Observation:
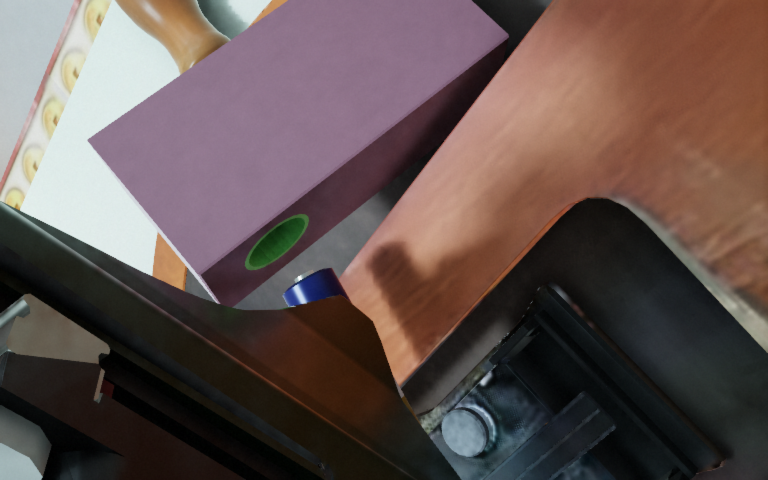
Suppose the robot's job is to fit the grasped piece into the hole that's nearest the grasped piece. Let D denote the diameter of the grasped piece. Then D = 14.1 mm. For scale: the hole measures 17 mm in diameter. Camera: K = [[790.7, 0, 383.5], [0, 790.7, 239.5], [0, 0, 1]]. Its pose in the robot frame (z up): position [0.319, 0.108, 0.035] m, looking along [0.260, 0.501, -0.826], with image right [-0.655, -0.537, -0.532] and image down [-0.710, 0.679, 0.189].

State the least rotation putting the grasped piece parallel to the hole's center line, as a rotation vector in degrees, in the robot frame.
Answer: [0, 1, 16]
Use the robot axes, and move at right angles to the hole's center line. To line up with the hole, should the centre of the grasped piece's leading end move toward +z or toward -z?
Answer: +z
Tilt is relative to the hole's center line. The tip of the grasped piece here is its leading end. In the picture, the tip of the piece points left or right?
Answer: right
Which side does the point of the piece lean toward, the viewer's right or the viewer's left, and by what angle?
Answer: The viewer's right, 12°
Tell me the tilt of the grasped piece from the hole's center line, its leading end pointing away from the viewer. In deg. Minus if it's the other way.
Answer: -11
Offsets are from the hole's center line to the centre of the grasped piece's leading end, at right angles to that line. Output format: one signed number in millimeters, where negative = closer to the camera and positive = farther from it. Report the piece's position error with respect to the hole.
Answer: 8.8
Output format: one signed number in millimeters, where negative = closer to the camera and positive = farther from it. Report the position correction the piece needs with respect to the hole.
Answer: -8.8
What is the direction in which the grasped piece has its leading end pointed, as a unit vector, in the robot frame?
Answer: [0.96, -0.27, 0.03]
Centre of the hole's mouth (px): [277, 242]
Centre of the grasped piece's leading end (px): [303, 274]
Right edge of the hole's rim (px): [304, 219]
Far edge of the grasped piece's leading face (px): [305, 276]
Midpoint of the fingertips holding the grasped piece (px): [302, 314]
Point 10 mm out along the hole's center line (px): [303, 272]
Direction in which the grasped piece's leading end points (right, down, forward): [-0.50, -0.86, 0.09]
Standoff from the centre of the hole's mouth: 7.9 mm
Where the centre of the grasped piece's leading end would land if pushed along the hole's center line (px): [283, 252]
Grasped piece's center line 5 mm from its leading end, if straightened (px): [316, 289]
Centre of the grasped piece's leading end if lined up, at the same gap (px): [297, 265]
